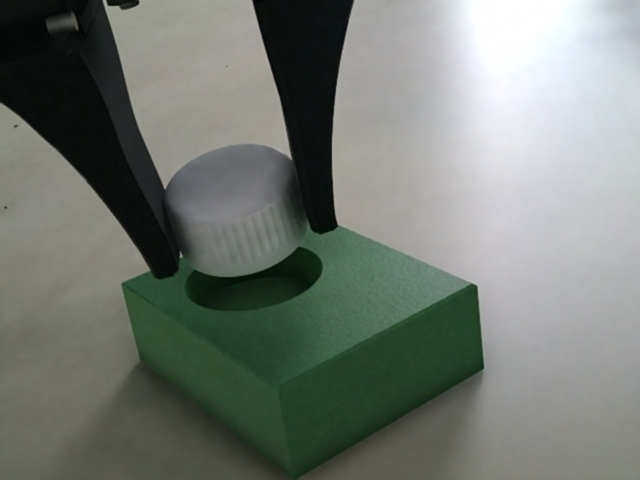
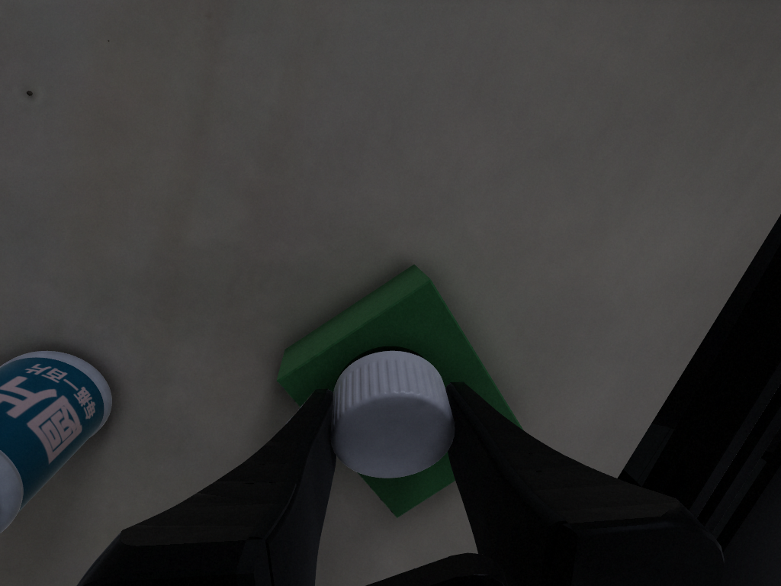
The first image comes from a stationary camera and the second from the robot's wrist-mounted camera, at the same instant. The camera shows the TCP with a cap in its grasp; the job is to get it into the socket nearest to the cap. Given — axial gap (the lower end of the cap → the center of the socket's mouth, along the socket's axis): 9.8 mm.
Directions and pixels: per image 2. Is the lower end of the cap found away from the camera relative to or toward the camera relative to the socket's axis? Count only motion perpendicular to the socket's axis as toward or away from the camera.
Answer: toward
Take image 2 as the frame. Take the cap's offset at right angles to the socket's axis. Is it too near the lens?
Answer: Yes
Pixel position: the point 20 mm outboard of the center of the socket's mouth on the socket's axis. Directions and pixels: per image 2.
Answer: x=396, y=430
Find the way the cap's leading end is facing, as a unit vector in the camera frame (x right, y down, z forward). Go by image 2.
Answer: [-0.08, -0.48, 0.87]
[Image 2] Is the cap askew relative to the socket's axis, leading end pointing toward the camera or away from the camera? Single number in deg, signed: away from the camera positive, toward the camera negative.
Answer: -11.4
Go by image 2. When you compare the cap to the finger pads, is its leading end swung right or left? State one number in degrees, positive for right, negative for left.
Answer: -1.6
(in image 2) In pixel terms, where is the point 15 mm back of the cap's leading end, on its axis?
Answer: x=393, y=431
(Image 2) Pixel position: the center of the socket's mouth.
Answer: x=386, y=395
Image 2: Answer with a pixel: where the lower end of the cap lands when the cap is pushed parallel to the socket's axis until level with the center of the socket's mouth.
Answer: x=384, y=379
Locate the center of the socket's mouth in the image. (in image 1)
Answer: x=253, y=275
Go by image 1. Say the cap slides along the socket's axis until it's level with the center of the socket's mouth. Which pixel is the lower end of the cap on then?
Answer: x=250, y=265
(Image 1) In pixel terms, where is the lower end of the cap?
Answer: x=244, y=233
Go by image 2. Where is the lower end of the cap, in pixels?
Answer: x=389, y=394
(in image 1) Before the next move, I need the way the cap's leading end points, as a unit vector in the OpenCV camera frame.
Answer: [0.19, 0.76, 0.62]
